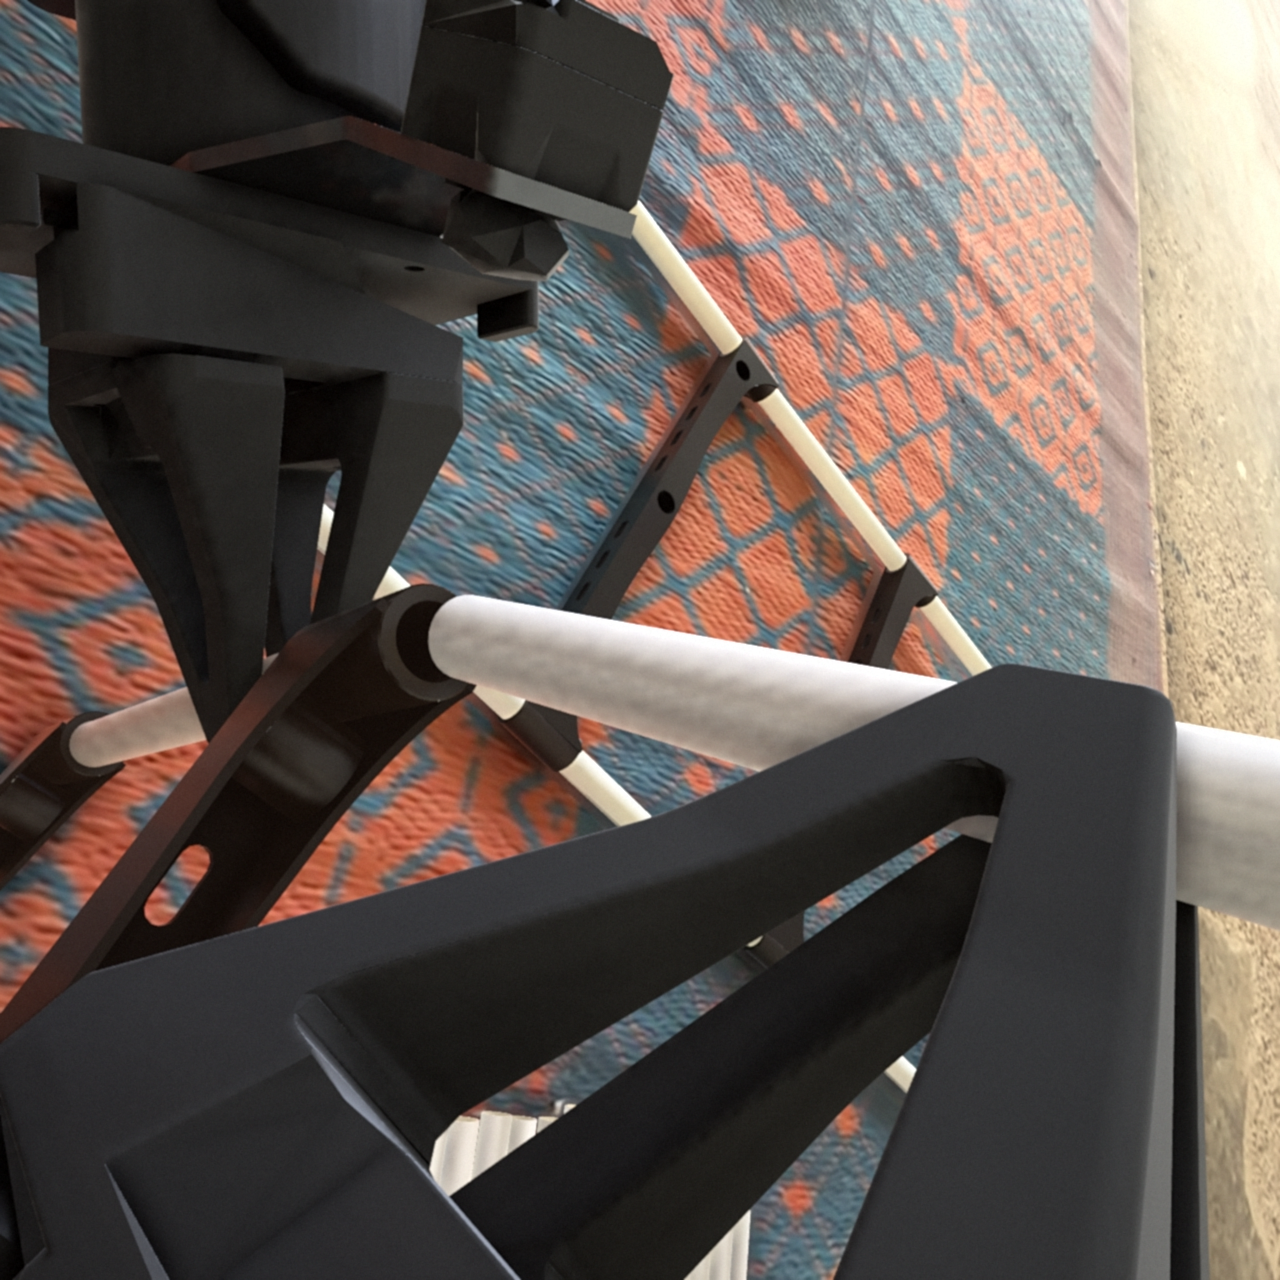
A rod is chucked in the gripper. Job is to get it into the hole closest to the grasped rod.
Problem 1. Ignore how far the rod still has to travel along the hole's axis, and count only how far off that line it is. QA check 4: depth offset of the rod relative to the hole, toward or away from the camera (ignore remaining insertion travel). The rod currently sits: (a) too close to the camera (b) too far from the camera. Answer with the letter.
b

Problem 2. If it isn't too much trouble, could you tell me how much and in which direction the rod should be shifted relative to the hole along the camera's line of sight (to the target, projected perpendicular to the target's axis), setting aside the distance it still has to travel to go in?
1.3 mm toward the camera

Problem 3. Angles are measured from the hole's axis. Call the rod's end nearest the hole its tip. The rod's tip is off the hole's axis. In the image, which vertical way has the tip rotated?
Up

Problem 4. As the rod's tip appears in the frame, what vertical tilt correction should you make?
Tip tilted down

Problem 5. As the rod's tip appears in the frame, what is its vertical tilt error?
Tip tilted up

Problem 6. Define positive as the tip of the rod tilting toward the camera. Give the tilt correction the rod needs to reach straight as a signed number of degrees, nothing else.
7

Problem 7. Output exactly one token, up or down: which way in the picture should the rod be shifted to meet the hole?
up

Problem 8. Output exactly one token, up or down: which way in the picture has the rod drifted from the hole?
down

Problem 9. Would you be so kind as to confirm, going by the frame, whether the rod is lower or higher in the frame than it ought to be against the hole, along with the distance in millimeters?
Lower, 0.9 mm
